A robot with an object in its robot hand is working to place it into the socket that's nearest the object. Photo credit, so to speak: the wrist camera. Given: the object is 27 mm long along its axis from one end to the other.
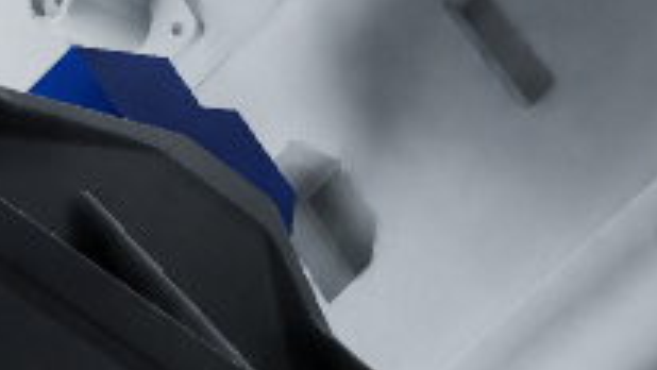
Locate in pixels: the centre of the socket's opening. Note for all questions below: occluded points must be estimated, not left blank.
[320, 209]
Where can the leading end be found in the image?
[238, 177]
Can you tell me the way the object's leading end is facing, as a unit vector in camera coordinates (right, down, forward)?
[0.51, 0.06, 0.86]
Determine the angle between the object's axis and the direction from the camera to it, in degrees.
30
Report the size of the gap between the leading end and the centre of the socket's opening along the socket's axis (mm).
15
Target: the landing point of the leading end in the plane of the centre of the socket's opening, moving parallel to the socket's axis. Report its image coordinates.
[319, 207]
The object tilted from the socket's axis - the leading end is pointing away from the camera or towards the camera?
away
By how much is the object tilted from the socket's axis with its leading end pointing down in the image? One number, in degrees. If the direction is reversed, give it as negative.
-9
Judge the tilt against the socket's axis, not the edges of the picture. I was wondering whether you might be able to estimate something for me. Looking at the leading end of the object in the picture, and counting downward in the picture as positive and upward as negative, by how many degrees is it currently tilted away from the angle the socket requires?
-9°
